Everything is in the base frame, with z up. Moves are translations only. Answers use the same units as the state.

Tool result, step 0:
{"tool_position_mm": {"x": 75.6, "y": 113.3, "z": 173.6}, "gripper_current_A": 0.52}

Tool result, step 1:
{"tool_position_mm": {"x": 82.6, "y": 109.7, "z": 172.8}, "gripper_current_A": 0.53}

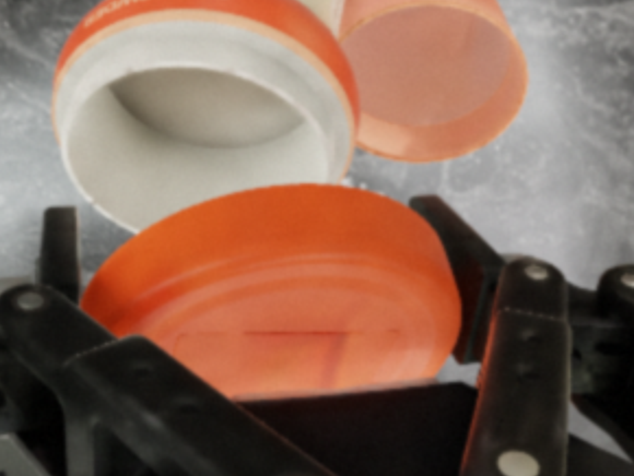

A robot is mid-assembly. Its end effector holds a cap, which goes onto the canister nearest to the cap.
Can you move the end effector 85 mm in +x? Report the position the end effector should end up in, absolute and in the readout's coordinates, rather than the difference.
{"x": 167.6, "y": 109.7, "z": 172.8}

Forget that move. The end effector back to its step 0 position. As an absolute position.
{"x": 75.6, "y": 113.3, "z": 173.6}
